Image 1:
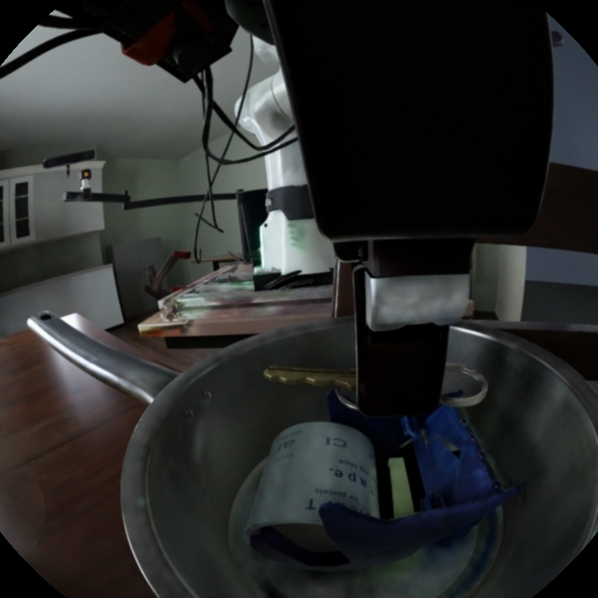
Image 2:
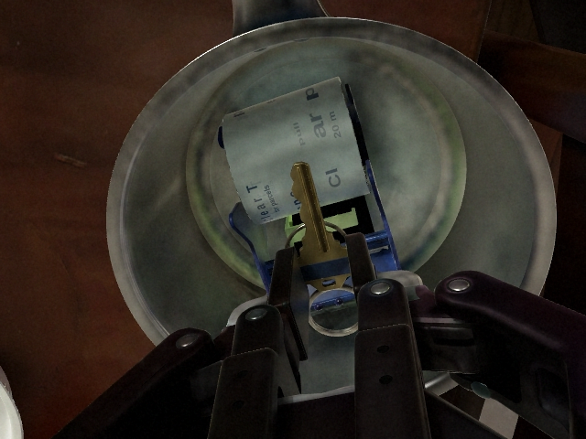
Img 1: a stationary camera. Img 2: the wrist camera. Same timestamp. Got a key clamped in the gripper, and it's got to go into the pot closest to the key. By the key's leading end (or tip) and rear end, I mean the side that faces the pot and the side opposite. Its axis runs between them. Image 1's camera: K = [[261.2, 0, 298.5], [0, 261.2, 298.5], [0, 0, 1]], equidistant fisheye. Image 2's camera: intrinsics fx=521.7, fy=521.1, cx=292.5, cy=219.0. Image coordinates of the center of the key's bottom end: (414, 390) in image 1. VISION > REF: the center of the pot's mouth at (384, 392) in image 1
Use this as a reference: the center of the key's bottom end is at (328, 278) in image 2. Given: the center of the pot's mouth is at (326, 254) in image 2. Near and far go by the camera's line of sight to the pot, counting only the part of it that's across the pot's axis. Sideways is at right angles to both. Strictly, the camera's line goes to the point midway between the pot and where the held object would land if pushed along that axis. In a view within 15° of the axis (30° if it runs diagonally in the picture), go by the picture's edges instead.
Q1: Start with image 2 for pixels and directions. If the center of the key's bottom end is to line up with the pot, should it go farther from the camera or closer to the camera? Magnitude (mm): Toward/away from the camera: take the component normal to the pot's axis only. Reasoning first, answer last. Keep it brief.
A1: Image 2: leading end at (328, 278), pot at (326, 254)
Image 1: leading end at (414, 390), pot at (384, 392)
Let g be the gap along the axis, d the offset away from image 2's camera, and s the offset to the right in image 2
s ≈ 0.3 mm
In image 2 it looks 8.7 mm out along the axis: 0.47 g + 0.88 d = 8.7
In image 1 it looks 0.7 mm out along the axis: 0.82 g - 0.05 d + 0.57 s = 0.7
Solving: g = 1.2 mm, d = 9.2 mm
=> closer, 9.2 mm
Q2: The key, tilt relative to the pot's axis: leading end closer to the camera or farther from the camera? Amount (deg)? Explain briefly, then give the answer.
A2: If it were straight, the key would be seen about 31° from end-on
It's seen about 34° from end-on
Its rear end leans 34 - 31 = 3° farther from the camera, so its leading end points closer to the camera
=> closer, 3°
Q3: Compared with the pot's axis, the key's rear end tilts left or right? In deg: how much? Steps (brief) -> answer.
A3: Leading end at (328, 278)
10 mm back along its center line: (329, 295)
If it were straight, that would be at (328, 294)
The difference has a component of 0.6 px right
At about 2.99 px/mm, that's 0.6 / 2.99 = 0.2 mm
Its rear end leans asin(0.2 / 10) = 1° that way, so its leading end points left
=> right, 1°
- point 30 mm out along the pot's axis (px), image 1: (386, 296)
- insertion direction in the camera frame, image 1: [0.10, 0.97, 0.24]
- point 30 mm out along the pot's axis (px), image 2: (328, 302)
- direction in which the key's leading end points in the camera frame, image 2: [0.02, -0.45, 0.89]
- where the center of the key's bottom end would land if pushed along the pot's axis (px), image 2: (328, 277)
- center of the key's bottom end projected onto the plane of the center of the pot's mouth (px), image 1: (413, 393)
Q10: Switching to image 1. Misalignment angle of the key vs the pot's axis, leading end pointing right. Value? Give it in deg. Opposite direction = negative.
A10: -3
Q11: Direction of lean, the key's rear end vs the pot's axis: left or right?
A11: right
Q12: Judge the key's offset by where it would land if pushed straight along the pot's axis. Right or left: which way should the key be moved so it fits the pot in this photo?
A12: left
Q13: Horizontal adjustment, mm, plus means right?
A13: -9.3 mm
